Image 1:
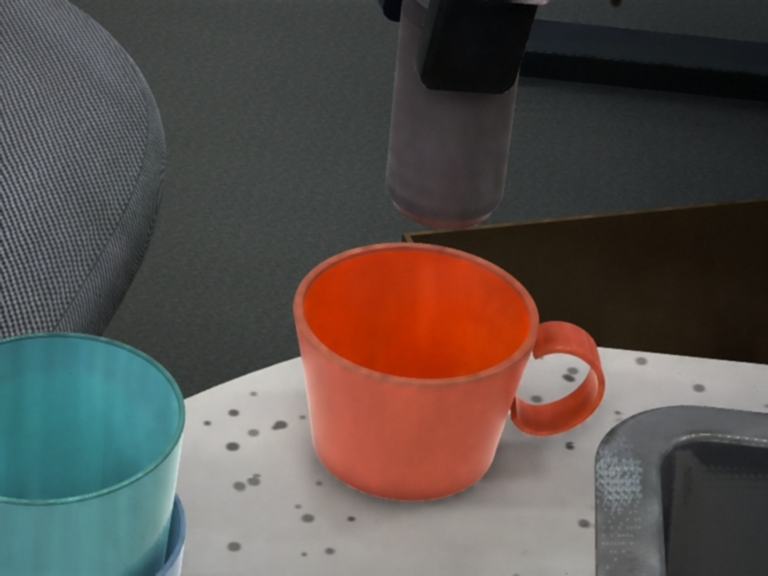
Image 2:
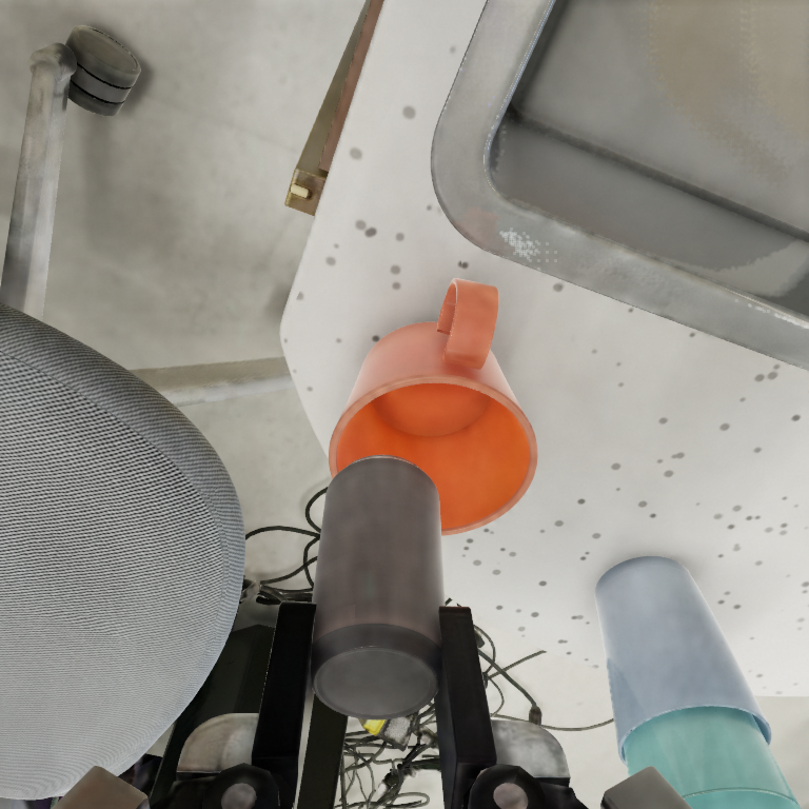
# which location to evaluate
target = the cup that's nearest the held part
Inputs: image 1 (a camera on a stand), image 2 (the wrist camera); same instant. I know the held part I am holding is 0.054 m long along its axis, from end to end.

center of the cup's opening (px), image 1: (416, 309)
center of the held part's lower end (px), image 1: (442, 201)
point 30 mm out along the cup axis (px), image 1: (427, 201)
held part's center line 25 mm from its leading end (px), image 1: (453, 109)
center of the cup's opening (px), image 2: (432, 463)
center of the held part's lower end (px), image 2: (383, 491)
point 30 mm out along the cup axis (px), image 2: (435, 543)
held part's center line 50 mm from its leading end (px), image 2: (375, 667)
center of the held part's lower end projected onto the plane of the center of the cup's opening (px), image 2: (385, 439)
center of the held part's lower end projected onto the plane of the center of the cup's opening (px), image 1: (435, 274)
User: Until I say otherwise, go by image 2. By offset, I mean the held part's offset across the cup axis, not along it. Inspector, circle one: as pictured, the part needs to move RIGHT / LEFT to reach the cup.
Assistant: Right
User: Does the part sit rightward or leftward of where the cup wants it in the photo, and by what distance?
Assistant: Leftward, 13 mm
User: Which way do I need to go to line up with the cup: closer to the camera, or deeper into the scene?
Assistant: Deeper into the scene.
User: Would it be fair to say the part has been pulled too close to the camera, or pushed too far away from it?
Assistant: pulled
